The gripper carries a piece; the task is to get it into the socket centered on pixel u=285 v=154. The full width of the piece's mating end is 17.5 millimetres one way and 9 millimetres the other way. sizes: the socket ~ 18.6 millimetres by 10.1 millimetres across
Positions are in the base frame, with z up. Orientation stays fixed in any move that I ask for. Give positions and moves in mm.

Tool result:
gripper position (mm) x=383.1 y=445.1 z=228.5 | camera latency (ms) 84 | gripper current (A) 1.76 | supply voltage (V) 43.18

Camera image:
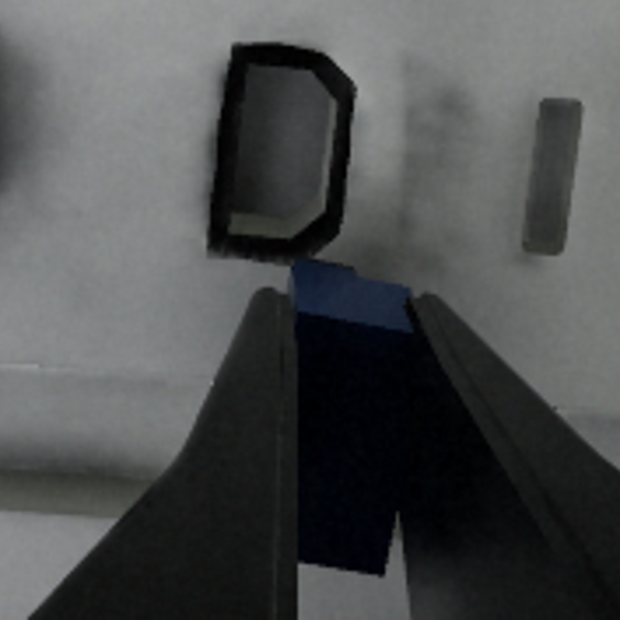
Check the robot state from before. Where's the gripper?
x=383.1 y=445.1 z=228.5
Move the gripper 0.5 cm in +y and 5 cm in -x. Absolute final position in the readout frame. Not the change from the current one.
x=333.1 y=450.1 z=228.5
